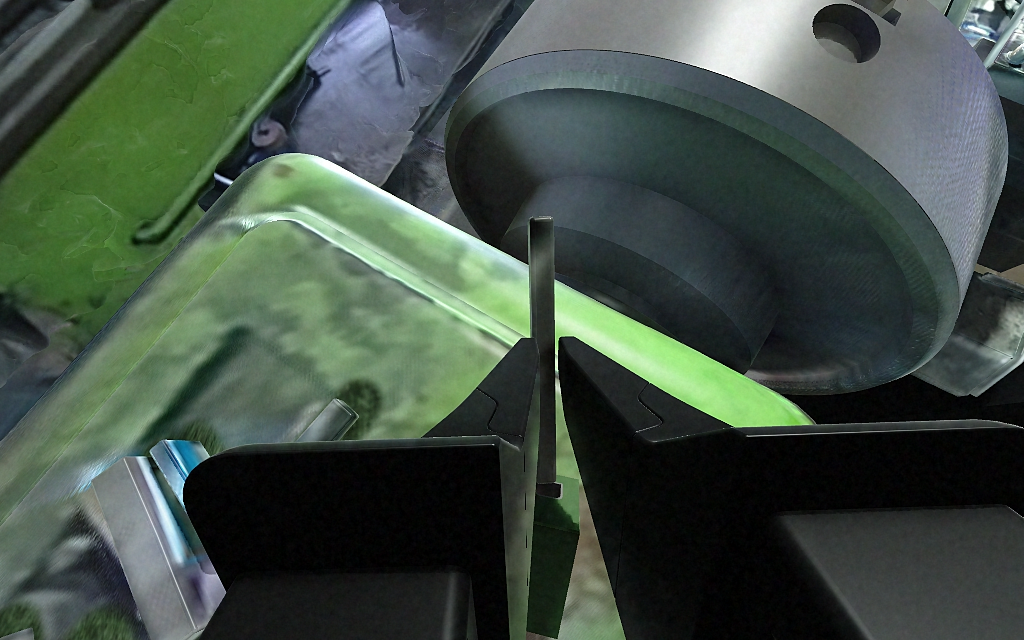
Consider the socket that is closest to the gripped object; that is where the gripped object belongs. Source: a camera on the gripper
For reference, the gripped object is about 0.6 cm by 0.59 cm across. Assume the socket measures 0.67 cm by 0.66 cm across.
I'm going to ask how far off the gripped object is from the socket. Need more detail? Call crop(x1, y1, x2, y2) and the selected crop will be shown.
crop(460, 350, 620, 510)
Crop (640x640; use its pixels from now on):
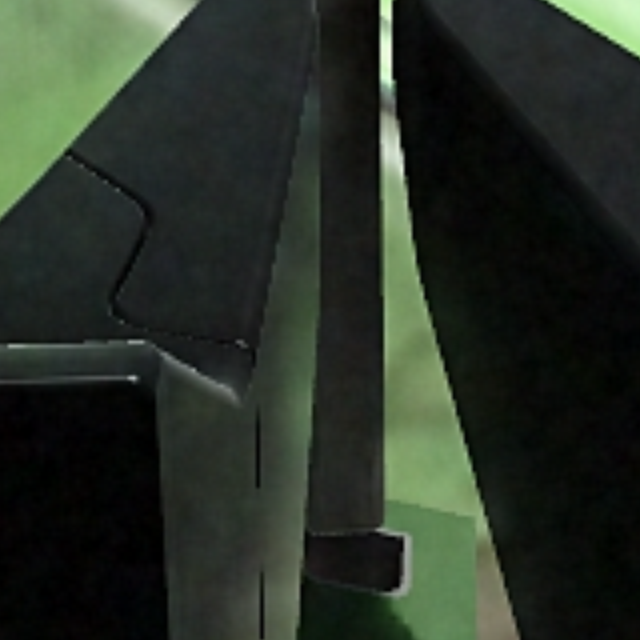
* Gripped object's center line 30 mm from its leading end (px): [334, 126]
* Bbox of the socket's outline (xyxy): [303, 517, 404, 595]
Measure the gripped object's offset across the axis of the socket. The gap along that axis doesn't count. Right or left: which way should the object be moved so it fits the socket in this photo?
right
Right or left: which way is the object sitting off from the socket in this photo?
left
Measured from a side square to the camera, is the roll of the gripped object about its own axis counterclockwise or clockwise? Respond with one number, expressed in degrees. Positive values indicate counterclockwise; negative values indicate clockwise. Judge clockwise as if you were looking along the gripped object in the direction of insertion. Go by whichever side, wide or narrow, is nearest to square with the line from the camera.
+7
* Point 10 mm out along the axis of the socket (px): [378, 429]
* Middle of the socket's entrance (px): [355, 555]
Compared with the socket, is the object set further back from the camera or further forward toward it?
Further back
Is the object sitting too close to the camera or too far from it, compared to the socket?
Too far
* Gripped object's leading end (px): [341, 515]
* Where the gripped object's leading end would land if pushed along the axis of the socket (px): [339, 522]
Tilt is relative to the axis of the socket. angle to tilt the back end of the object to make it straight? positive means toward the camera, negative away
-2°
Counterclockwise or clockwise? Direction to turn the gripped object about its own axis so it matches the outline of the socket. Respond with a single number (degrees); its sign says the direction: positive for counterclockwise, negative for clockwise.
-12
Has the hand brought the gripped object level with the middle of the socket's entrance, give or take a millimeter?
Yes
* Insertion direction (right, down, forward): [-0.14, 0.96, 0.23]
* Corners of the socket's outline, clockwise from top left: [311, 517], [404, 537], [401, 595], [303, 574]
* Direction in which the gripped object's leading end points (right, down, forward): [0.03, 0.97, 0.24]
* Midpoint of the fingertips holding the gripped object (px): [333, 24]
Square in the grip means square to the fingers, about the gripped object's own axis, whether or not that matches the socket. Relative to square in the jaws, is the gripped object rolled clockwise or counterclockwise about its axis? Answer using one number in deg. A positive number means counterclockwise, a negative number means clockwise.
+3
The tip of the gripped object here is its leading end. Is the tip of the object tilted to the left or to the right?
The tip is tilted to the right.
